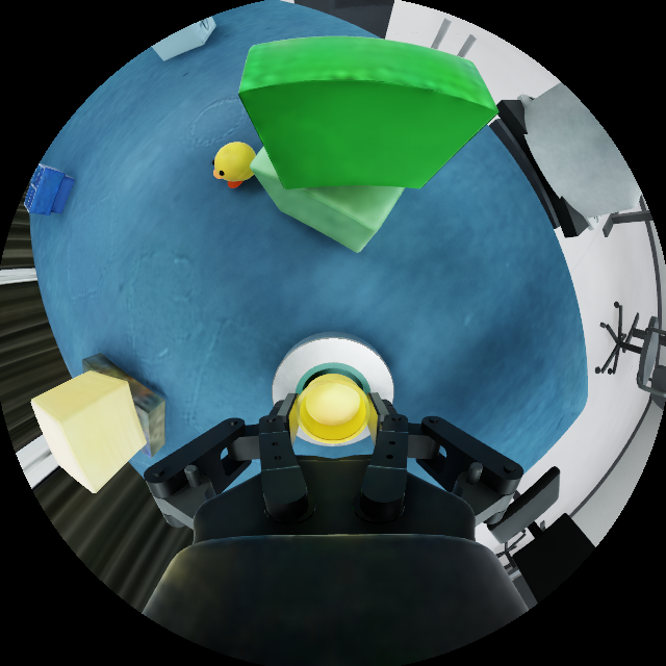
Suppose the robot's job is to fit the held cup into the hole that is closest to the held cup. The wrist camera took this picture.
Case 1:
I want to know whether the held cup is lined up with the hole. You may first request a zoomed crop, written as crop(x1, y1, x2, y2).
crop(270, 340, 390, 460)
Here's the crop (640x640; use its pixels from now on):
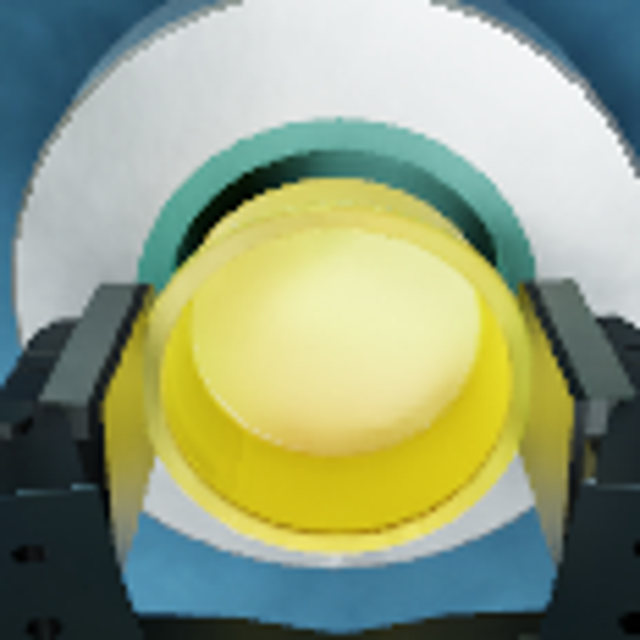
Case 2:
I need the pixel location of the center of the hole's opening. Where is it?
(337, 311)
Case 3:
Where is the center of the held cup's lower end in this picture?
(335, 325)
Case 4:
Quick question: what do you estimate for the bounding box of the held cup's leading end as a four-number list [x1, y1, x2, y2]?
[177, 175, 493, 461]
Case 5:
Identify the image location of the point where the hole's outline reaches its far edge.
(341, 454)
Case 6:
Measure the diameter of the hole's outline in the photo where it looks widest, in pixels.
342 px
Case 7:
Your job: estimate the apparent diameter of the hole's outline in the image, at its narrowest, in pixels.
304 px
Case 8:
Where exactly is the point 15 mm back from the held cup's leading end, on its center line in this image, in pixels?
(336, 379)
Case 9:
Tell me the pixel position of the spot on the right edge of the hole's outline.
(508, 304)
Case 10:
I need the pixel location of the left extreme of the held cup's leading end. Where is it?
(177, 327)
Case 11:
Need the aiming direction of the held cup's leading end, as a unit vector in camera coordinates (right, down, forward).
[-0.01, -0.15, 0.99]
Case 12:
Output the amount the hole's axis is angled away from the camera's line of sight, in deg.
26.9°
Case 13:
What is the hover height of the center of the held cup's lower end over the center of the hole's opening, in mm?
4.1 mm
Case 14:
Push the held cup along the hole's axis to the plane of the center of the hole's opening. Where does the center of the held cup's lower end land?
(335, 311)
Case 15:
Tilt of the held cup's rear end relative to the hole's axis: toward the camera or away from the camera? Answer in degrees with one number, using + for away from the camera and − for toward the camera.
-2.3
